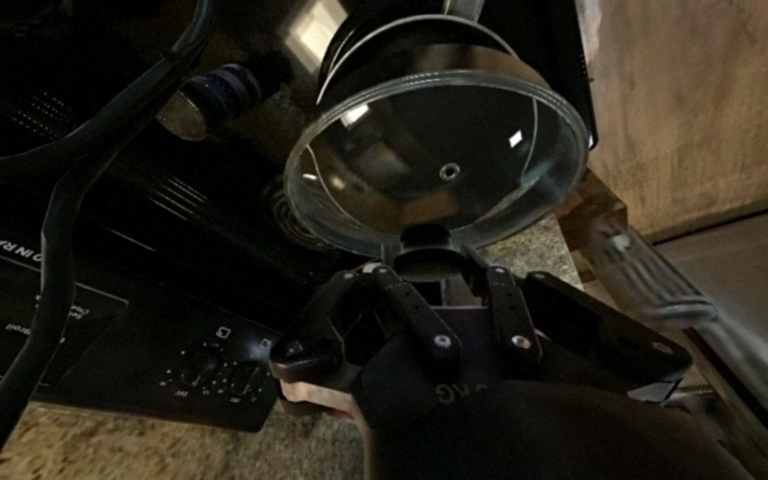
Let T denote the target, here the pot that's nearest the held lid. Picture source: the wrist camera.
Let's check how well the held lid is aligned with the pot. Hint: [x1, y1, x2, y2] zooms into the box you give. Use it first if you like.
[190, 0, 620, 430]
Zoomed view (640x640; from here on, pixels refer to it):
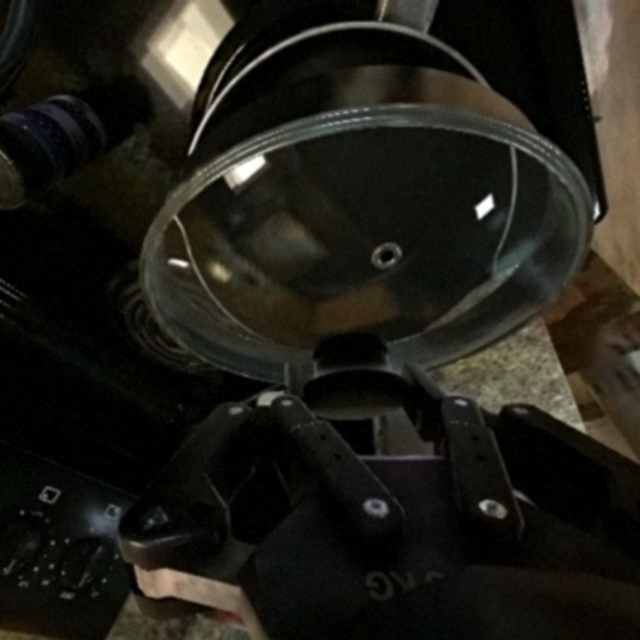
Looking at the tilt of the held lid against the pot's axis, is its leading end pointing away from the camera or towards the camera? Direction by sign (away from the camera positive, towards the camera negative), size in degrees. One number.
-19
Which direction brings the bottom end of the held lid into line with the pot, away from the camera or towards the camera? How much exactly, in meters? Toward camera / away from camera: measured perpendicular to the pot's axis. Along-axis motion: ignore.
Away, 0.0001 m
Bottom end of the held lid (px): [342, 273]
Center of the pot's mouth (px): [338, 243]
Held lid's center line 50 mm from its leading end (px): [349, 351]
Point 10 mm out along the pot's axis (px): [339, 251]
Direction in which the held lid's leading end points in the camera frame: [0.00, -0.90, 0.43]
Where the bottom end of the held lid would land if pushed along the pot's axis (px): [339, 243]
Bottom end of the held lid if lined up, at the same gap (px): [340, 273]
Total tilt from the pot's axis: 19°
